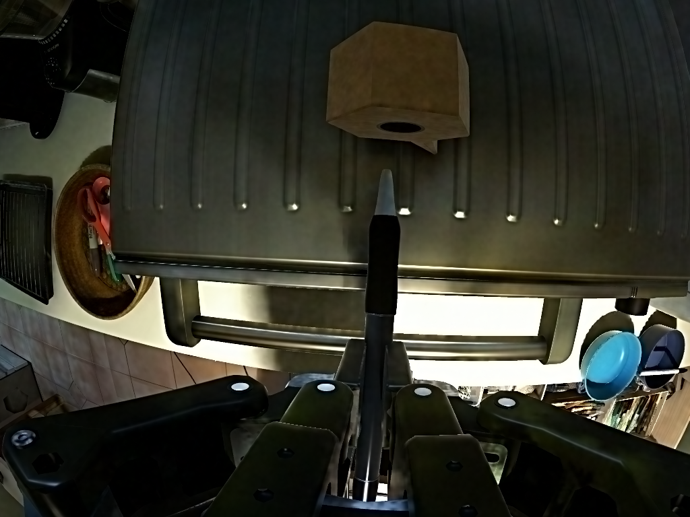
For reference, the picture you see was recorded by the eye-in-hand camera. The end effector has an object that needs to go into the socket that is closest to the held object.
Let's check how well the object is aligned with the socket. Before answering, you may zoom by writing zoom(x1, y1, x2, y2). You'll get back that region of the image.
zoom(260, 90, 490, 320)
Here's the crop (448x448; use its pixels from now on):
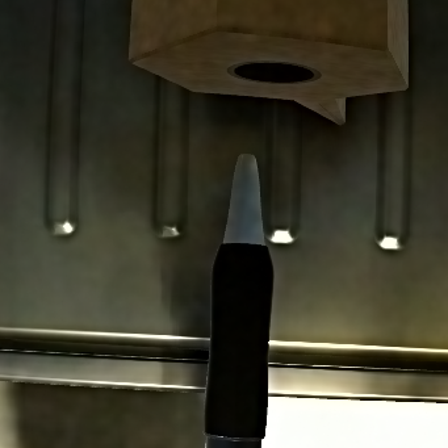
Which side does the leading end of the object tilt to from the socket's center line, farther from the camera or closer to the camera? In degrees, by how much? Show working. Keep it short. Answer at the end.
Leading end at (246, 155)
30 mm back along its center line: (240, 327)
If it were straight, that would be at (237, 325)
The difference has a component of 3.6 px closer to the camera
At about 0.87 px/mm, that's 3.6 / 0.87 = 4.1 mm
Its tail end leans asin(4.1 / 30) = 8° that way, so its leading end points farther from the camera
Answer: 8° farther
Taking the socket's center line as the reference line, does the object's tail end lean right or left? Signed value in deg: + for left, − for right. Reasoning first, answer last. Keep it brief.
Leading end at (246, 155)
30 mm back along its center line: (240, 327)
If it were straight, that would be at (237, 325)
The difference has a component of 3.6 px right
At about 5.74 px/mm, that's 3.6 / 5.74 = 0.6 mm
Its tail end leans asin(0.6 / 30) = 1° that way, so its leading end points left
Answer: -1
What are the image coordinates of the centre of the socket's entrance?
(274, 73)
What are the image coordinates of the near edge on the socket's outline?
(275, 63)
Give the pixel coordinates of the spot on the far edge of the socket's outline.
(273, 82)
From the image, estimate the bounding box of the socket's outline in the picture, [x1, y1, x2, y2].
[234, 62, 314, 82]
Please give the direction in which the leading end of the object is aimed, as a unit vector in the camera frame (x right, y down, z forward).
[0.05, -1.00, -0.02]
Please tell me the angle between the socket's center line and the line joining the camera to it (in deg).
76
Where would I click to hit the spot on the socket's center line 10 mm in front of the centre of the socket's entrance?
(272, 127)
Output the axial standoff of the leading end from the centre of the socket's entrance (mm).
15.2
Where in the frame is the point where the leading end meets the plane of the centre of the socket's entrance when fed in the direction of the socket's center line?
(250, 71)
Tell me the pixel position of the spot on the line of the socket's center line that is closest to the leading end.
(270, 157)
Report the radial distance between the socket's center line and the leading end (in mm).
4.2
